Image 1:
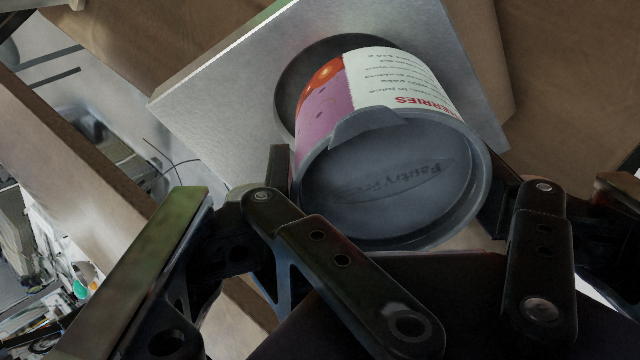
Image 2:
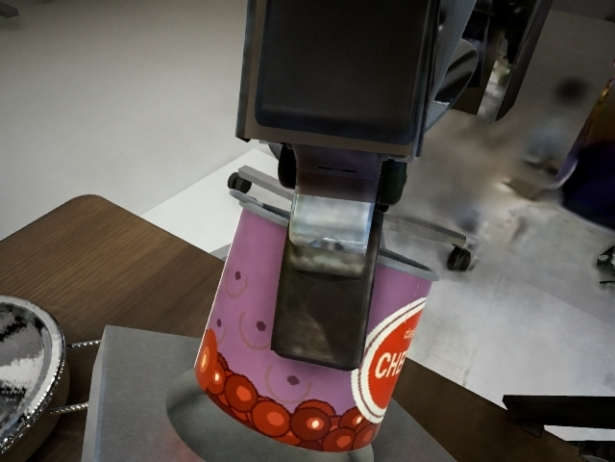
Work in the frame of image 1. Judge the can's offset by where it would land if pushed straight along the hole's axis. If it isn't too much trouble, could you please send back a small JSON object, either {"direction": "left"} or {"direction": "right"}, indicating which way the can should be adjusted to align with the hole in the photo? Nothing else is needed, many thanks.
{"direction": "left"}

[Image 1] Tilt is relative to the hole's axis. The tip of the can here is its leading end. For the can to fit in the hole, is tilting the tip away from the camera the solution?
Yes

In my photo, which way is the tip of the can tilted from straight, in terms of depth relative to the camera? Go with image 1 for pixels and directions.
Toward the camera

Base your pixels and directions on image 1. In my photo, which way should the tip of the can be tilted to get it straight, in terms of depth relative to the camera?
Away from the camera

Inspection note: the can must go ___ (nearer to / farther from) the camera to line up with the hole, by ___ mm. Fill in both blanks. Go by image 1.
Nearer to, 2.6 mm
